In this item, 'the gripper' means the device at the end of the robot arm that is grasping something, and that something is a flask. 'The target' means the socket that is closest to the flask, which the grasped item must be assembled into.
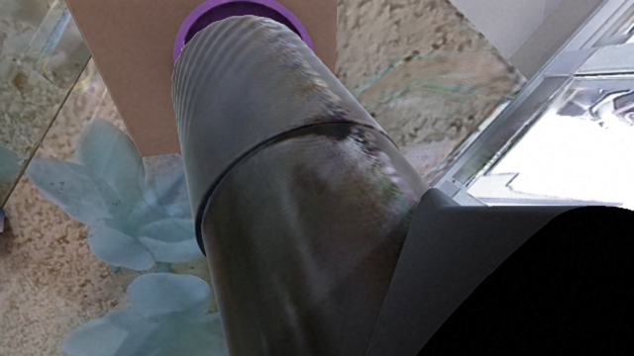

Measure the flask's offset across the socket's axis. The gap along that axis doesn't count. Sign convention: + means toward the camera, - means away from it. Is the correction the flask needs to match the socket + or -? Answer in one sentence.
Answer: The correction is -.
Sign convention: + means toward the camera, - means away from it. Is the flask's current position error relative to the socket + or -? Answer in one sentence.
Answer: The error is +.
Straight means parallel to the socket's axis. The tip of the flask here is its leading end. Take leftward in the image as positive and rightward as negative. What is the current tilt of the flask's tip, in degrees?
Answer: 10.3°
